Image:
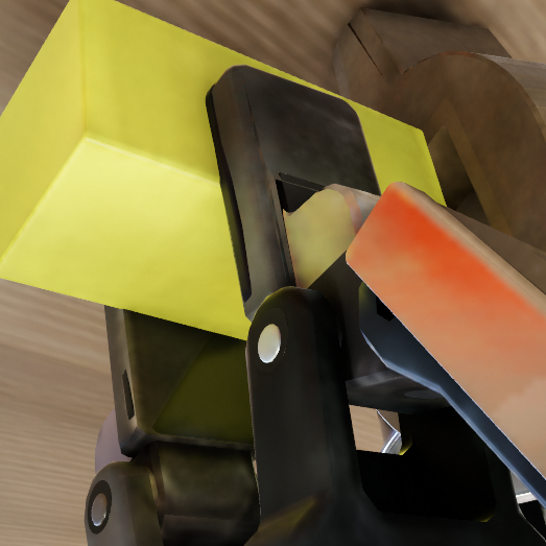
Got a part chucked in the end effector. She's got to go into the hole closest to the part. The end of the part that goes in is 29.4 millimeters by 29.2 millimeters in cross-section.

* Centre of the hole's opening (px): [429, 251]
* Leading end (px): [386, 248]
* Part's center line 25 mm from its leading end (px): [256, 205]
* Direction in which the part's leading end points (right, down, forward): [0.80, 0.25, 0.54]
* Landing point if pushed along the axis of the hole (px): [431, 250]
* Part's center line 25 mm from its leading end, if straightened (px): [246, 243]
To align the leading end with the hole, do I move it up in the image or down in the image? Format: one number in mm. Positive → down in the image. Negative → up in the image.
0.2
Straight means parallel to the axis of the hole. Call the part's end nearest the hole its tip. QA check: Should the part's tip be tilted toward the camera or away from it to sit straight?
The tip should be tilted 4° toward the camera.
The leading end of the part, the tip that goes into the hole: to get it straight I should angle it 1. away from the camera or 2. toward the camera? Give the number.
2
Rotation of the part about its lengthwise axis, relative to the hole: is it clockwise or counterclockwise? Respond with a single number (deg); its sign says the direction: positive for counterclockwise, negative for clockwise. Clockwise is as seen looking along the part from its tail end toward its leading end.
1
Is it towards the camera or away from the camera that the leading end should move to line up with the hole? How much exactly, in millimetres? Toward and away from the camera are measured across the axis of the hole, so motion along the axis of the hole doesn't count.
0.6 mm away
